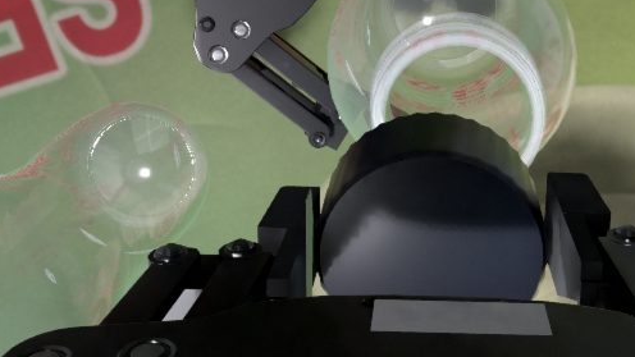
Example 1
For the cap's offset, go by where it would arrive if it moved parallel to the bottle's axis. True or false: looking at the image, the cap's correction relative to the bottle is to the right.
True
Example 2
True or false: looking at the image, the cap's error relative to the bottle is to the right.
False
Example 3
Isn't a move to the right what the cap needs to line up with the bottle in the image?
Yes
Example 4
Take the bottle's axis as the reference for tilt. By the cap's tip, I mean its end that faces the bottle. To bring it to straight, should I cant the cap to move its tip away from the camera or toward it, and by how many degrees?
Tip away from the camera, 8°
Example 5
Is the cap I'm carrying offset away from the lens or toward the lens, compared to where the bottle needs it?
It's offset away from the lens.
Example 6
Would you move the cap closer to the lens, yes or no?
Yes
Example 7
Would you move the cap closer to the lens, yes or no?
Yes
